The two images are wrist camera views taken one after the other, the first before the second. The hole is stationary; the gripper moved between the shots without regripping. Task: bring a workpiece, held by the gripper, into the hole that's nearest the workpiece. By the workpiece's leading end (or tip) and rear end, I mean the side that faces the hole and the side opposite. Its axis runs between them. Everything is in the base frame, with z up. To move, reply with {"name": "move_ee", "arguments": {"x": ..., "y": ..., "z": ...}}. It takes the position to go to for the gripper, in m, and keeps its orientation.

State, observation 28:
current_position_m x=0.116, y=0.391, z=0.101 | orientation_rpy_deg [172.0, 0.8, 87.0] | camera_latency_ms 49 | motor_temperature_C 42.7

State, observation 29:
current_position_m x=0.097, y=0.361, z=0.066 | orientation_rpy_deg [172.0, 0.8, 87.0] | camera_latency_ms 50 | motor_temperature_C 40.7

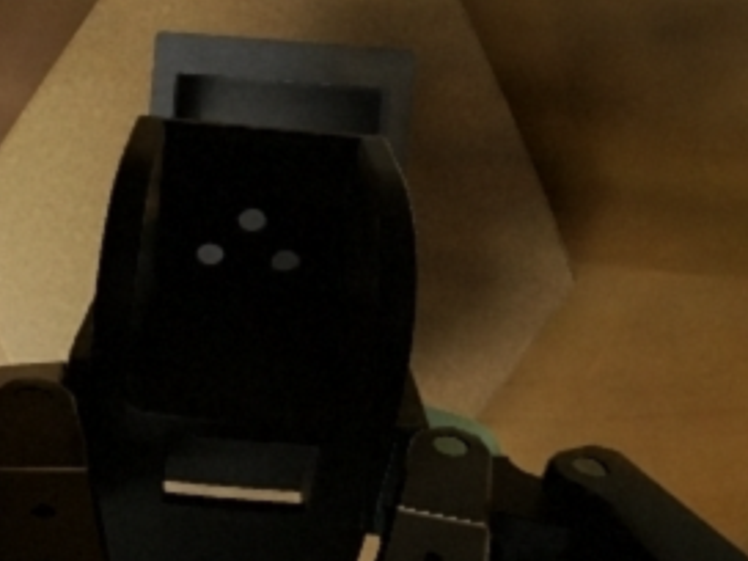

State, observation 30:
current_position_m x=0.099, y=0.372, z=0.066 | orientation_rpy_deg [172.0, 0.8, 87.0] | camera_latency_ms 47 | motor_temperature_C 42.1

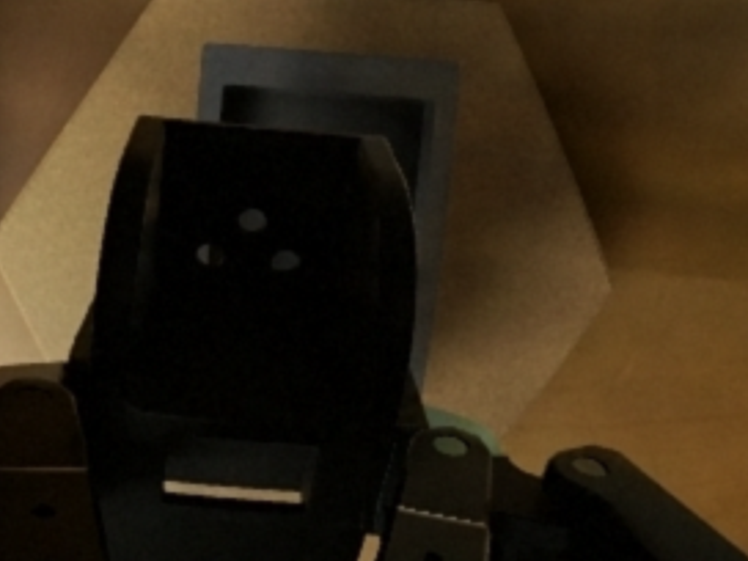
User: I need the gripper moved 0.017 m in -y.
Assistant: {"name": "move_ee", "arguments": {"x": 0.099, "y": 0.355, "z": 0.066}}

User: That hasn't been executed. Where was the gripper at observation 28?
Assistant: x=0.116, y=0.391, z=0.101
